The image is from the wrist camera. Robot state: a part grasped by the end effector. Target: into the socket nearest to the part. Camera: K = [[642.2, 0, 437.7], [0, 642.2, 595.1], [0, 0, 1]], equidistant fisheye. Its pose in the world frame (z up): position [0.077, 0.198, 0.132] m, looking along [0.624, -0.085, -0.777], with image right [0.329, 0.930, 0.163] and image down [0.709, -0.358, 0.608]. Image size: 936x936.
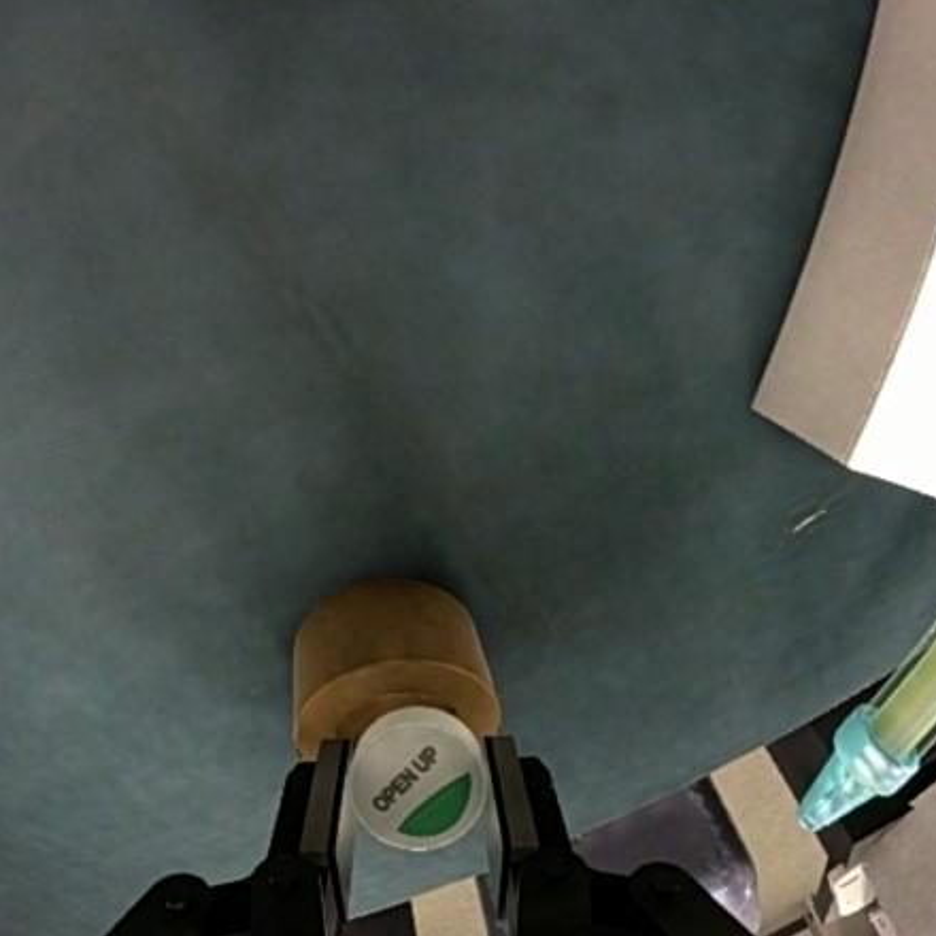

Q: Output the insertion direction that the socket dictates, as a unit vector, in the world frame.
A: [0.00, 0.00, -1.00]

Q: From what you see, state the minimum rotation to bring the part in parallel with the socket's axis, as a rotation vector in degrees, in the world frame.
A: [5, 36, 0]

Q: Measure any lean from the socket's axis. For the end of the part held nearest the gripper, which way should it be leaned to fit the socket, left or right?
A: right

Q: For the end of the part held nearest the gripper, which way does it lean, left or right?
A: left

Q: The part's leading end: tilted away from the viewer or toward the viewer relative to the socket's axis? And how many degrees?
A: 37 degrees away

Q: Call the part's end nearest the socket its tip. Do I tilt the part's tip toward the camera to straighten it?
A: Yes.

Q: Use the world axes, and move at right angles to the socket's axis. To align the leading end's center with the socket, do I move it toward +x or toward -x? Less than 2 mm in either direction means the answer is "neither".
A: neither

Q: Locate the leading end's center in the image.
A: (418, 769)

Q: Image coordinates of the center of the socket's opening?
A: (399, 737)

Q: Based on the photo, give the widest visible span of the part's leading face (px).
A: 131

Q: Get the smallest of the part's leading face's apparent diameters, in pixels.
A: 122

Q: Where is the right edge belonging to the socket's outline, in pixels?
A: (463, 726)

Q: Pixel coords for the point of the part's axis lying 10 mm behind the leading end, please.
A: (417, 783)

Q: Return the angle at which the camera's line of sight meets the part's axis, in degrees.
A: 18

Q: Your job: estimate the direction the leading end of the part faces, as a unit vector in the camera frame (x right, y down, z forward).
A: [-0.02, -0.03, 1.00]

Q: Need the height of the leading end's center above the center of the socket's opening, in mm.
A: 10.4

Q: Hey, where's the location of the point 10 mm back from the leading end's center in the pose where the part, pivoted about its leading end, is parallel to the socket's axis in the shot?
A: (424, 804)

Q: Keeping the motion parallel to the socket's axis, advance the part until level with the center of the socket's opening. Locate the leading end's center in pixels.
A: (412, 736)

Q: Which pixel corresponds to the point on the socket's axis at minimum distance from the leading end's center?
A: (404, 770)
